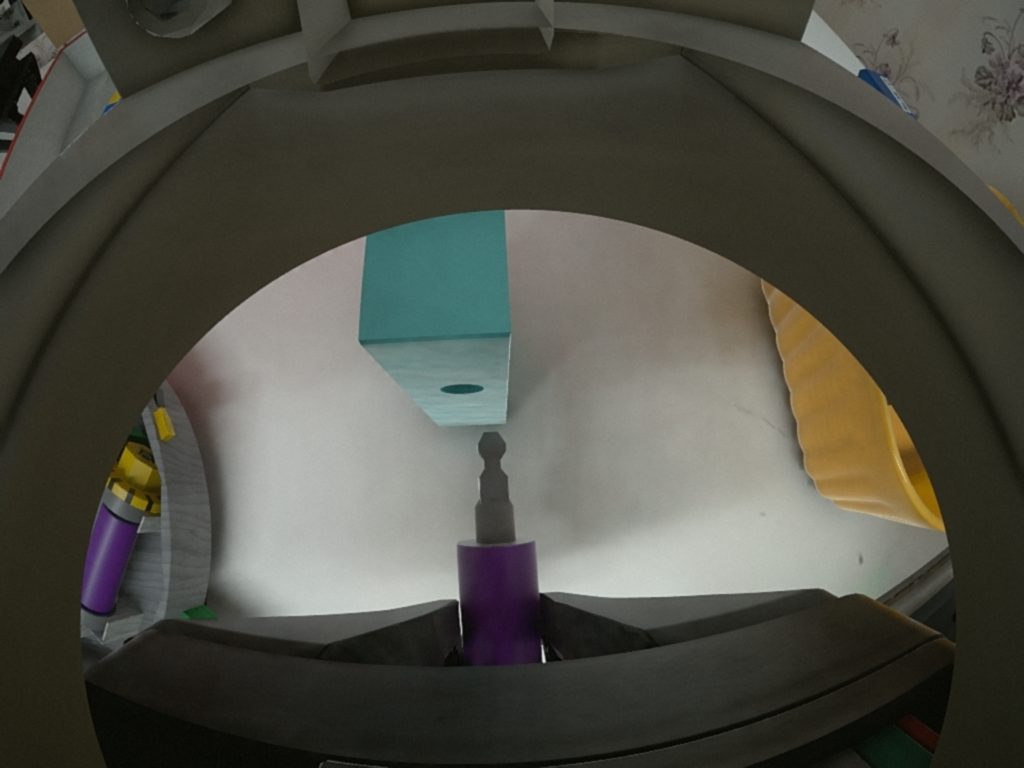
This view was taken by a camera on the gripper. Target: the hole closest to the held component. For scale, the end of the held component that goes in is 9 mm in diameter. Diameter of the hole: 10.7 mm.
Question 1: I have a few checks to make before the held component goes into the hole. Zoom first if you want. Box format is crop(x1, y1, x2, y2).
crop(400, 310, 640, 550)
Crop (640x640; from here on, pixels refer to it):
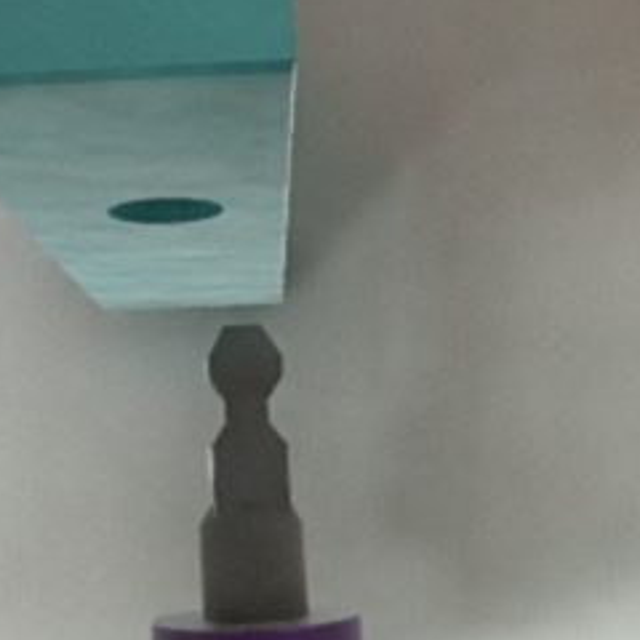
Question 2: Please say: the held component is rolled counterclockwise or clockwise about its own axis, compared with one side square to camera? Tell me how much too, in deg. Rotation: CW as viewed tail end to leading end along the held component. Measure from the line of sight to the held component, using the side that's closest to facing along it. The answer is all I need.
Clockwise, 5°
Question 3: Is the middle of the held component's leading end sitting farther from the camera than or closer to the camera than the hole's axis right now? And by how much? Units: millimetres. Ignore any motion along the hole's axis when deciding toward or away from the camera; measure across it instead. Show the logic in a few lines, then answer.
Leading end at (240,325), hole at (165,211)
Gap along the axis ≈ 11.1 mm
Pushed straight in, it lands at (235,199)
Its miss has a component of 9.6 px closer to the camera
Scale that way ≈ 2.53 px/mm
Offset = 9.6 / 2.53 = 3.8 mm
=> Closer, 3.8 mm
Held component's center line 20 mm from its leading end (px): (252,558)
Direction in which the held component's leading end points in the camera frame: [-0.05, -0.97, 0.23]
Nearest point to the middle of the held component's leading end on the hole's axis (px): (168,333)
